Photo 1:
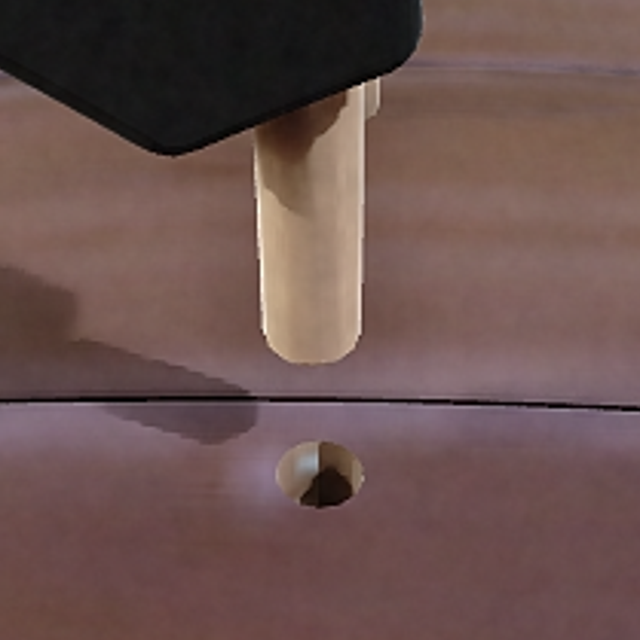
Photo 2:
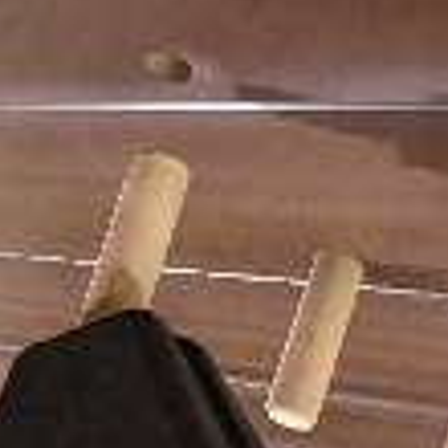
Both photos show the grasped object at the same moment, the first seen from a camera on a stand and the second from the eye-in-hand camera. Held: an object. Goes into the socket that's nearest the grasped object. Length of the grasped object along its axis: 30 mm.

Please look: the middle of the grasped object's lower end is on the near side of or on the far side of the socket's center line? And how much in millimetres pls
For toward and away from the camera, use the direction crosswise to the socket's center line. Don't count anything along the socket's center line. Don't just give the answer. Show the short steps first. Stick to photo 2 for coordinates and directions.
Photo 2: leading end at (163, 162), socket at (171, 68)
Photo 1: leading end at (311, 340), socket at (319, 473)
Let g be the gap along the axis, d the offset away from photo 2's camera, and s the offset to the right in photo 2
s ≈ 2.5 mm
In photo 2 it looks 8.5 mm out along the axis: 0.9 g + 0.43 d = 8.5
In photo 1 it looks -0.5 mm across the axis (right is positive): 0.68 d - 0.74 s = -0.5
Solving: g = 8.5 mm, d = 2.0 mm
Final answer: far side, 2.0 mm
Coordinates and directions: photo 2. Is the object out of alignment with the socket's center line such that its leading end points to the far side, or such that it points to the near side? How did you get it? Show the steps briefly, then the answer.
Leading end at (163, 162)
10 mm back along its center line: (130, 260)
If it were straight, that would be at (127, 257)
The difference has a component of 1.9 px to the far side
At about 3.46 px/mm, that's 1.9 / 3.46 = 0.5 mm
Its rear end leans asin(0.5 / 10) = 3° that way, so its leading end points to the near side
Final answer: near side
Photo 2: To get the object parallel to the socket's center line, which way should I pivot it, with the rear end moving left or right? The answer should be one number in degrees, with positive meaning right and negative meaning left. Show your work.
Leading end at (163, 162)
10 mm back along its center line: (130, 260)
If it were straight, that would be at (127, 257)
The difference has a component of 4.6 px right
At about 10.95 px/mm, that's 4.6 / 10.95 = 0.4 mm
Its rear end leans asin(0.4 / 10) = 2° that way, so its leading end points left
Final answer: -2
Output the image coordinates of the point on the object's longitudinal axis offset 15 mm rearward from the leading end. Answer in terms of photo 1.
(307, 121)
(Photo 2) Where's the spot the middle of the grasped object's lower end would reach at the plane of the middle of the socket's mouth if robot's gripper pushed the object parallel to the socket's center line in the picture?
(192, 86)
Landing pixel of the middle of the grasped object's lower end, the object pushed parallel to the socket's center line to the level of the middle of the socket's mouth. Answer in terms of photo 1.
(312, 435)
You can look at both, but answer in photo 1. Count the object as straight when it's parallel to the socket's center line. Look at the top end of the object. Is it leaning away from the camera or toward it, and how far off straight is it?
Away from the camera, 4 degrees
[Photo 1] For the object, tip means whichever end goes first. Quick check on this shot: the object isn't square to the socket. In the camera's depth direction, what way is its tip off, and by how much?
Toward the camera, 4°
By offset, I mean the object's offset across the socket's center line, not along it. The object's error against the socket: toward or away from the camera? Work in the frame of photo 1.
Away
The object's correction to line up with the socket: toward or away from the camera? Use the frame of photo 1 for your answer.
Toward
